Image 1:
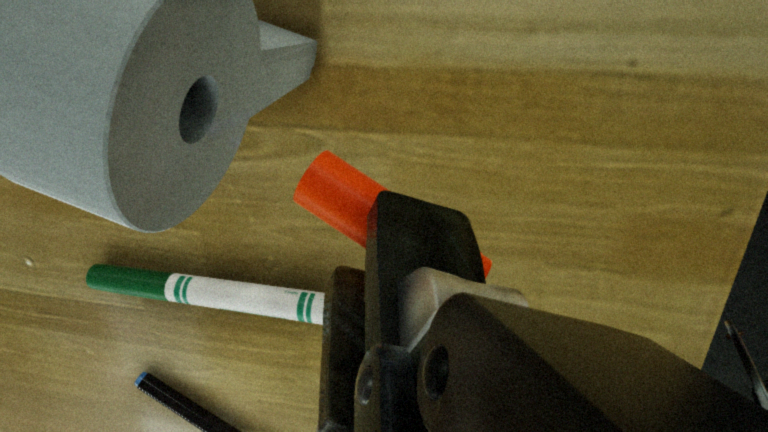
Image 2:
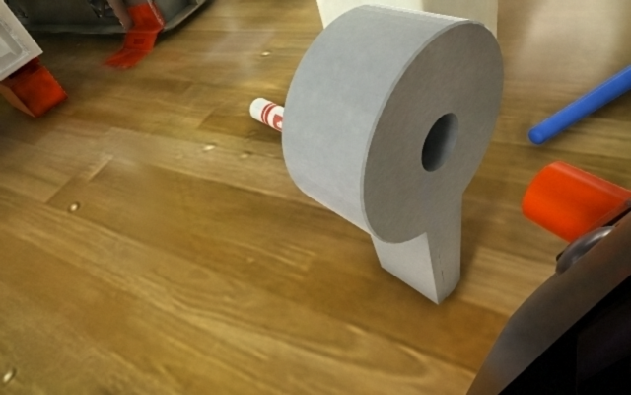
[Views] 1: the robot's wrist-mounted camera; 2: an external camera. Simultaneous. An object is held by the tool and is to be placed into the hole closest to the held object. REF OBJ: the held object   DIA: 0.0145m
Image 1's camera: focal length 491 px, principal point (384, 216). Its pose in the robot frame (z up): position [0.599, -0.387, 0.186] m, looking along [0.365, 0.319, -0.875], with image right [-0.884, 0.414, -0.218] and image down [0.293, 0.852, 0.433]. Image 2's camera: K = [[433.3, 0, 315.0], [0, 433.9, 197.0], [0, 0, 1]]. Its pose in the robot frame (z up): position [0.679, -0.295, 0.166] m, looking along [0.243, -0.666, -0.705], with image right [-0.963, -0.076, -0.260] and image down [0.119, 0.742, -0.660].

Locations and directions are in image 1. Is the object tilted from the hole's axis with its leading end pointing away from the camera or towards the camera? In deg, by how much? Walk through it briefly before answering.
If it were straight, the object would be seen about 77° from end-on
It's seen about 77° from end-on
Its tail end leans 77 - 77 = 0°
Answer: 0°
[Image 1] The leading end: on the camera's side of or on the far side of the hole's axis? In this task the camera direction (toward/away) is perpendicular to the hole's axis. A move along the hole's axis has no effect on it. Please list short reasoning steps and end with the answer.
Image 1: leading end at (310, 175), hole at (199, 110)
Image 2: leading end at (544, 190), hole at (440, 142)
Let g be the gap along the axis, d the offset away from image 1's camera, and s the offset downward in image 1
s ≈ 5.3 mm
In image 1 it looks 27.3 mm out along the axis: 0.9 g + 0.44 d - 0.01 s = 27.3
In image 2 it looks 1.5 mm across the axis (down is positive): 0.92 d + 0.38 s = 1.5
Solving: g = 30.7 mm, d = -0.6 mm
Answer: camera's side
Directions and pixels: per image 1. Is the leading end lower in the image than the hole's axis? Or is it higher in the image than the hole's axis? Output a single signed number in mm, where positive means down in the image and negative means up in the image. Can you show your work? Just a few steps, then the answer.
Leading end at (310, 175), hole at (199, 110)
Gap along the axis ≈ 30.9 mm
Pushed straight in, it lands at (191, 130)
Its miss has a component of 22.1 px down in the image
Scale that way ≈ 4.18 px/mm
Offset = 22.1 / 4.18 = 5.3 mm
Answer: 5.3
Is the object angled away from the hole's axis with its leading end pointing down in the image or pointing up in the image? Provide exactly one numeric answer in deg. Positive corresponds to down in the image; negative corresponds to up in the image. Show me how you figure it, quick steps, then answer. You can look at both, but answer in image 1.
Leading end at (310, 175)
10 mm back along its center line: (346, 198)
If it were straight, that would be at (350, 190)
The difference has a component of 9.3 px down in the image
At about 4.27 px/mm, that's 9.3 / 4.27 = 2.2 mm
Its tail end leans asin(2.2 / 10) = 13° that way, so its leading end points up in the image
Answer: -13
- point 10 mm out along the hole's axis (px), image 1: (238, 124)
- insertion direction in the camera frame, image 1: [-0.93, -0.35, 0.06]
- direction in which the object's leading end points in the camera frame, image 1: [-0.83, -0.55, 0.05]
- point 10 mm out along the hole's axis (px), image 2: (472, 155)
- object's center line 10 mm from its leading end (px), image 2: (586, 211)
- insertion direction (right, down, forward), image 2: [-0.66, -0.41, 0.63]
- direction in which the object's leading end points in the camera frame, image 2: [-0.49, -0.45, 0.75]
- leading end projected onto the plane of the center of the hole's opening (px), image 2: (430, 144)
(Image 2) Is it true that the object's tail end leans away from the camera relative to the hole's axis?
no
